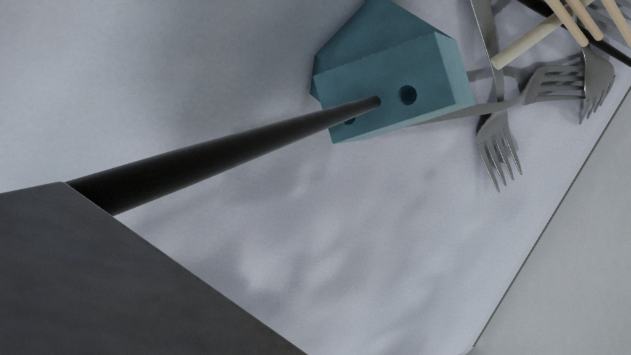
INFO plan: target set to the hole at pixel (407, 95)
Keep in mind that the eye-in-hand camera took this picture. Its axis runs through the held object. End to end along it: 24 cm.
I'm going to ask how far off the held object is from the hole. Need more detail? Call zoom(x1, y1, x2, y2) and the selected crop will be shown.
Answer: zoom(310, 50, 420, 160)
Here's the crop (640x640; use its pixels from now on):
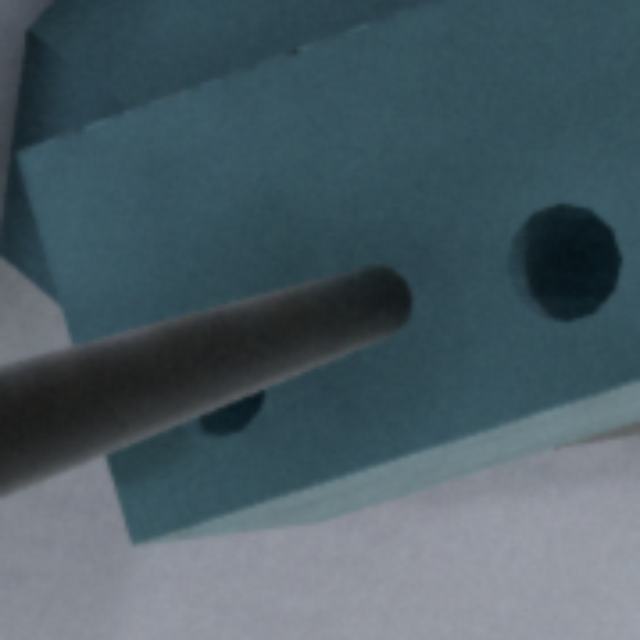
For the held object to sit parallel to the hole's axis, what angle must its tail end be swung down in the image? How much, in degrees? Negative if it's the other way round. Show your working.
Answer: Leading end at (380, 300)
50 mm back along its center line: (131, 386)
If it were straight, that would be at (84, 291)
The difference has a component of 92.0 px down in the image
At about 19.96 px/mm, that's 92.0 / 19.96 = 4.6 mm
Its tail end leans asin(4.6 / 50) = 5° that way, so its leading end points up in the image
=> -5
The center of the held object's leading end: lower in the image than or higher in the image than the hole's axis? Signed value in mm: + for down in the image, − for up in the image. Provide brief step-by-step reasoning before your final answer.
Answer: Leading end at (380, 300), hole at (563, 263)
Gap along the axis ≈ 10.9 mm
Pushed straight in, it lands at (431, 302)
Its miss has a component of 45.3 px down in the image
Scale that way ≈ 16.0 px/mm
Offset = 45.3 / 16.0 = 2.8 mm
=> 2.8
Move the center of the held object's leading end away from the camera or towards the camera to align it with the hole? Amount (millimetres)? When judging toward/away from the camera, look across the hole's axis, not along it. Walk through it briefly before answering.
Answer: Leading end at (380, 300), hole at (563, 263)
Gap along the axis ≈ 10.9 mm
Pushed straight in, it lands at (431, 302)
Its miss has a component of 130.1 px away from the camera
Scale that way ≈ 15.38 px/mm
Offset = 130.1 / 15.38 = 8.5 mm
=> towards, 8.5 mm
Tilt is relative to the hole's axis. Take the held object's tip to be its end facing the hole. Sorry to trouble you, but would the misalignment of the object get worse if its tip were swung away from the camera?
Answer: Yes
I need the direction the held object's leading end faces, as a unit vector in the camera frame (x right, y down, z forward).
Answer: [0.32, -0.18, 0.93]
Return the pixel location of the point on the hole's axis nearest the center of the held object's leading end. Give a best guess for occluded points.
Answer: (517, 260)
